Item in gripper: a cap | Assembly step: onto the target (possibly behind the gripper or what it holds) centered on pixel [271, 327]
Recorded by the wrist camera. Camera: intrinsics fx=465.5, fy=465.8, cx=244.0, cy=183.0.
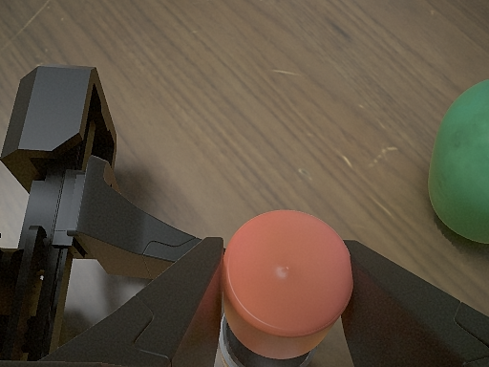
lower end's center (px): (278,300)
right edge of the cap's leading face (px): (333,300)
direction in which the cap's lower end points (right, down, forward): [-0.01, 0.49, 0.87]
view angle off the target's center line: 8°
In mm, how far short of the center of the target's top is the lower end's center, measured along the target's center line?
Can't tell exactly when looking along the axis: probably 0 to 7 mm. A look from the side would settle it.
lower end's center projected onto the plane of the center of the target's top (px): (277,303)
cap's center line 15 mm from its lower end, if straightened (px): (286,289)
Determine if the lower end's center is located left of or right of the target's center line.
right
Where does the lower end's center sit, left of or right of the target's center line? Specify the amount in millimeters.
2 mm right
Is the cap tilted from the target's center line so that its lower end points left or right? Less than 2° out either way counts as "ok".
ok
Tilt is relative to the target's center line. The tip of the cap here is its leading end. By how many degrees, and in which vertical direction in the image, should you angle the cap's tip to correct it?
6° up
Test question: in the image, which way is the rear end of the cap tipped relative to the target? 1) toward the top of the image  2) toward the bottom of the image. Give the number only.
1
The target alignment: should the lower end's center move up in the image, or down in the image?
down
